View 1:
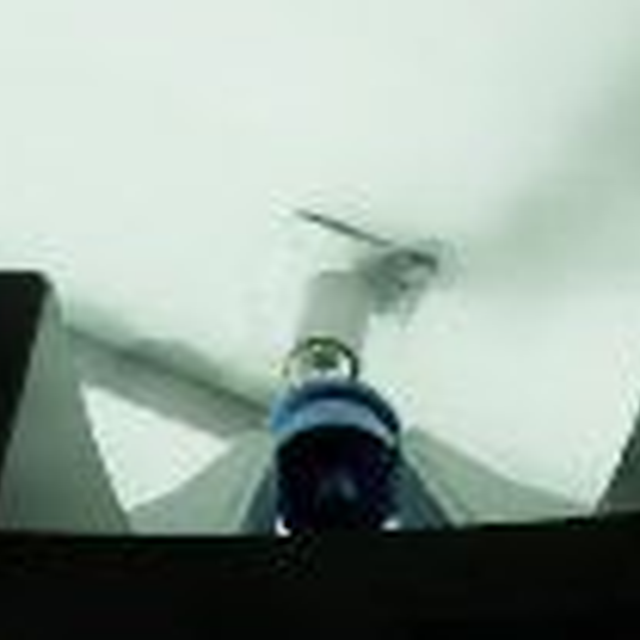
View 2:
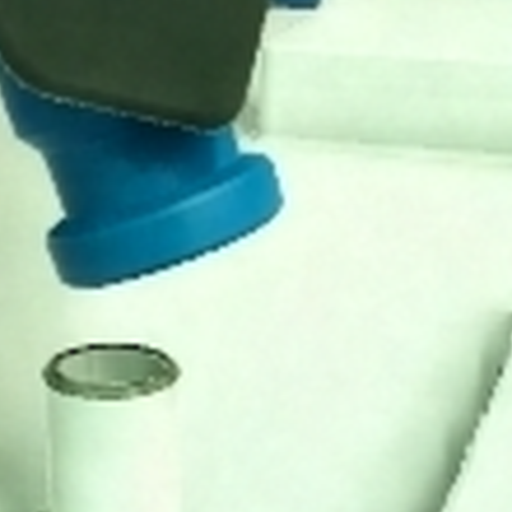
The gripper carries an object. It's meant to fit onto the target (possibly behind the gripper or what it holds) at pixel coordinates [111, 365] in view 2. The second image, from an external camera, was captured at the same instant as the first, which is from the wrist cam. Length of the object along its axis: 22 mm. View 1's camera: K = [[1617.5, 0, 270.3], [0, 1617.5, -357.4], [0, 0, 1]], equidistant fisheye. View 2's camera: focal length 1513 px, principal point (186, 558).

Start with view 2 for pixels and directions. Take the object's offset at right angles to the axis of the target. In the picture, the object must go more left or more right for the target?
More left
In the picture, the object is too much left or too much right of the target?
Too much right
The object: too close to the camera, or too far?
Too far
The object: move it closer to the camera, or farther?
Closer
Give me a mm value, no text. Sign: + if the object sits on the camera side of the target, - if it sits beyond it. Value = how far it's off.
-2.2
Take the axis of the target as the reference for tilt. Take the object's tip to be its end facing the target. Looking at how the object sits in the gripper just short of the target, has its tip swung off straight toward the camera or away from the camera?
Its tip has swung 7° toward the camera.
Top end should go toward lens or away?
toward
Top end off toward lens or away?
away
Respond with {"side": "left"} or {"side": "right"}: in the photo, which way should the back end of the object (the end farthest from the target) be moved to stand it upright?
{"side": "right"}
